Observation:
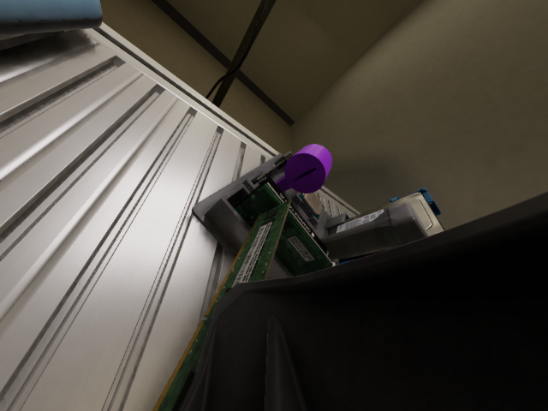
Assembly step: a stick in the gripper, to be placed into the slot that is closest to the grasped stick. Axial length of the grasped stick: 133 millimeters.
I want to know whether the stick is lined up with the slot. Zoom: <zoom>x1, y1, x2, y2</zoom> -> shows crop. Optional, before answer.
<zoom>180, 120, 350, 290</zoom>
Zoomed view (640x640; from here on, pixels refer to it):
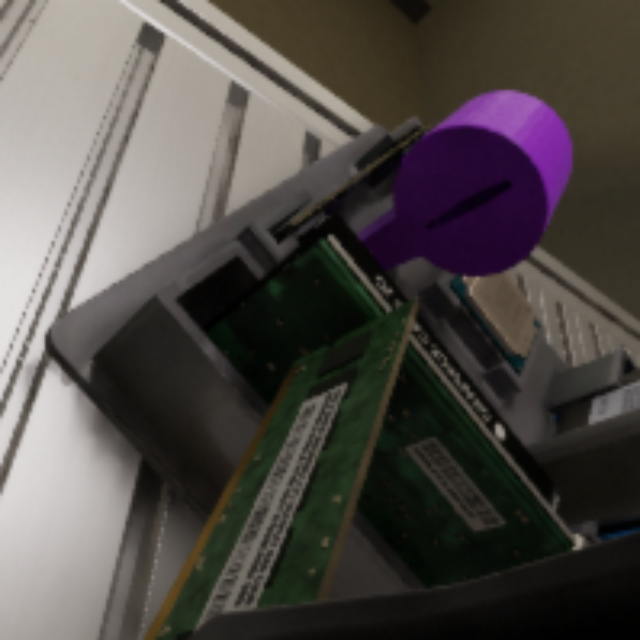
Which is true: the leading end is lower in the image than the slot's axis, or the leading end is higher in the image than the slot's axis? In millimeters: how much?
Higher, 7 mm
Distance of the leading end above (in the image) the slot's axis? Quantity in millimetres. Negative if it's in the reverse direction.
7
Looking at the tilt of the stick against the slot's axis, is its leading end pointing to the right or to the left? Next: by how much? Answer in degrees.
Left, 10.6 degrees
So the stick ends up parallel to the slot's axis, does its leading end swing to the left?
No
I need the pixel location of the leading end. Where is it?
(352,334)
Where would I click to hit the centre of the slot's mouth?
(466,206)
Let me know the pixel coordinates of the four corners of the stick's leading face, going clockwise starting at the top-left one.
(294,361), (415,298), (419,304), (299,366)
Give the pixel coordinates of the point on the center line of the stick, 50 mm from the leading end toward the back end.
(255,553)
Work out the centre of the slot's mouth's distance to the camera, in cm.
19.7 cm
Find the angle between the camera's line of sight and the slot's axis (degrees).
26.0 degrees
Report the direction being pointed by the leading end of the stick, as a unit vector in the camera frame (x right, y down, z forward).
[0.25, -0.55, 0.79]
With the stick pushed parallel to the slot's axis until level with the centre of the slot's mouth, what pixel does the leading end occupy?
(476,185)
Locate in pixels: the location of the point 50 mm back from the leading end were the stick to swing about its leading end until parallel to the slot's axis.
(193,527)
